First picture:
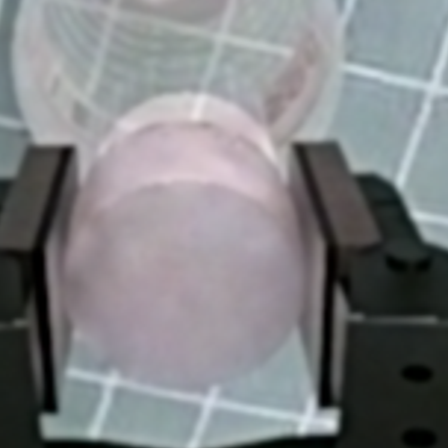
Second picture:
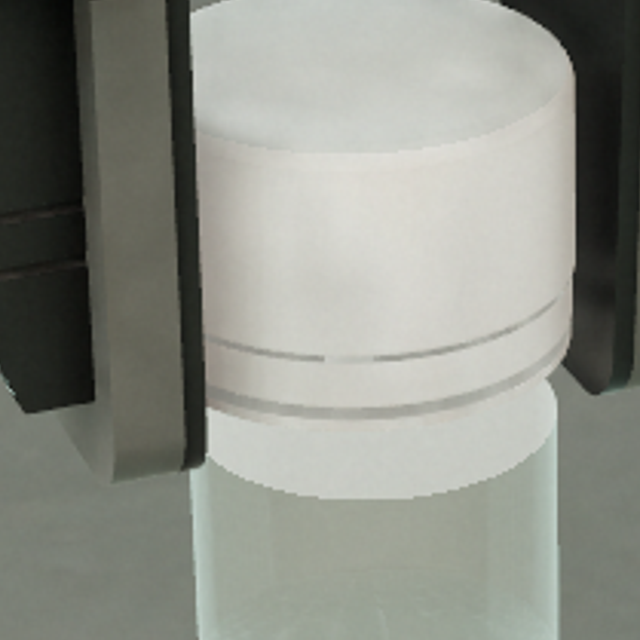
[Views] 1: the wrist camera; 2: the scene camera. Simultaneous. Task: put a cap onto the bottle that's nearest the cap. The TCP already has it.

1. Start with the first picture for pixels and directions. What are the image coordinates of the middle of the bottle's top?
(186, 179)

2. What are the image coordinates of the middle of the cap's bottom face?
(183, 221)

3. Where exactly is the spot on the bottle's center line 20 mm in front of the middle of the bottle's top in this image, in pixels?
(190, 239)

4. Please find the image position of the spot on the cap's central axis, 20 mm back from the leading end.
(184, 288)

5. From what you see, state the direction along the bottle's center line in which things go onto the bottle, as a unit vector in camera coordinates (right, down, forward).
[-0.04, -0.26, 0.96]

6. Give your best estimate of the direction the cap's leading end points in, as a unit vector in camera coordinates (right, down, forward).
[-0.03, -0.26, 0.96]

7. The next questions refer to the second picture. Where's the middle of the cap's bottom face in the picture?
(354, 332)

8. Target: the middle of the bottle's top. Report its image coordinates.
(372, 409)

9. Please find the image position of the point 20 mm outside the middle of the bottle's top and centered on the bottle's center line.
(365, 151)

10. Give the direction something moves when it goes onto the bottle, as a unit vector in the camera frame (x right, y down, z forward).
[0.03, 0.89, 0.46]

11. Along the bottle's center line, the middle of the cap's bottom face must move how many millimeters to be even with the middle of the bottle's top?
3.7 mm

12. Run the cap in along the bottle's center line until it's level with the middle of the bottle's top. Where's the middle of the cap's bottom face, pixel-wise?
(355, 378)

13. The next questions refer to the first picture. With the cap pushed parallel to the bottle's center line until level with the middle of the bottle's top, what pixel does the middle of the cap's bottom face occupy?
(183, 210)

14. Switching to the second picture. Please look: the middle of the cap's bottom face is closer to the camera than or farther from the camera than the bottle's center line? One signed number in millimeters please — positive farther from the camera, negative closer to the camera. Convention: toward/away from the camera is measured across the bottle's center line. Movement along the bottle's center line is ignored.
4.8

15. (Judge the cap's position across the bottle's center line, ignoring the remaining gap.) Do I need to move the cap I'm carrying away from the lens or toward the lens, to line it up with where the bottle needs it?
I need to move it toward the lens.

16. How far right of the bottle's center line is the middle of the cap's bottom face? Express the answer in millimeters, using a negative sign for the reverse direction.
-1.1

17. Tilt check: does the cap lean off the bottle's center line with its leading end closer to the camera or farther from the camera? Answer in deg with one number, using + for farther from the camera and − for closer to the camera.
0
